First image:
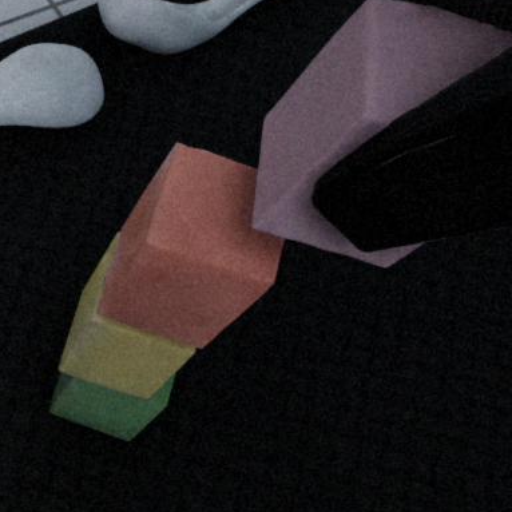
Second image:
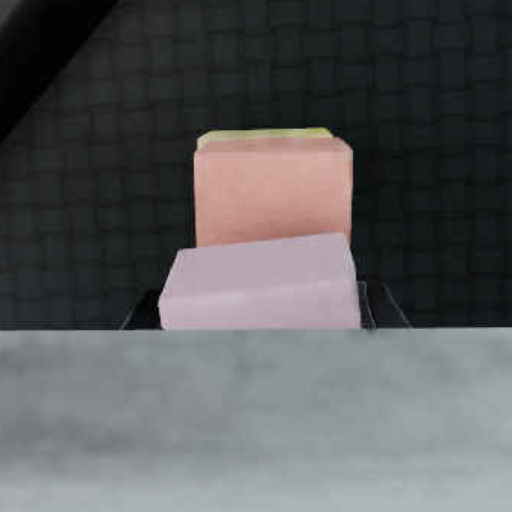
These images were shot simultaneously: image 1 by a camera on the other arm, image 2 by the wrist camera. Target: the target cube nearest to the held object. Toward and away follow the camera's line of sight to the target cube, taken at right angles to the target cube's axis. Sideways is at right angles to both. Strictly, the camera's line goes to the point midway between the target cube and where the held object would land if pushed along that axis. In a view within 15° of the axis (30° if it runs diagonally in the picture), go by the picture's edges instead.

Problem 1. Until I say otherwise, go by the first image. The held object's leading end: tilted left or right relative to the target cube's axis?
left

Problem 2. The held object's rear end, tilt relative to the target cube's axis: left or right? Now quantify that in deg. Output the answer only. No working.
right, 3 deg

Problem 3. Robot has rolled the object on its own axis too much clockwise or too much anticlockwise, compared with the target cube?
anticlockwise
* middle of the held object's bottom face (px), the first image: (323, 191)
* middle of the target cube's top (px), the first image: (224, 208)
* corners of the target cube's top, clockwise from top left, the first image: (174, 139), (300, 178), (276, 283), (145, 240)
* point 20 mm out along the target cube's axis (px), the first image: (270, 152)
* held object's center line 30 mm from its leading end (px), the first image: (434, 88)
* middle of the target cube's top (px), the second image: (273, 228)
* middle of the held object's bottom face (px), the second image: (269, 318)
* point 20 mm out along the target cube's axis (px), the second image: (271, 245)
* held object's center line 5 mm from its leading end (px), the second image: (269, 327)
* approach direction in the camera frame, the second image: [0.07, -0.19, 0.98]
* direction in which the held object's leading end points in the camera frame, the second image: [0.06, -0.25, 0.97]
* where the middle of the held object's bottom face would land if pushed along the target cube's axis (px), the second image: (271, 301)
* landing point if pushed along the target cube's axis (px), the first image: (284, 231)
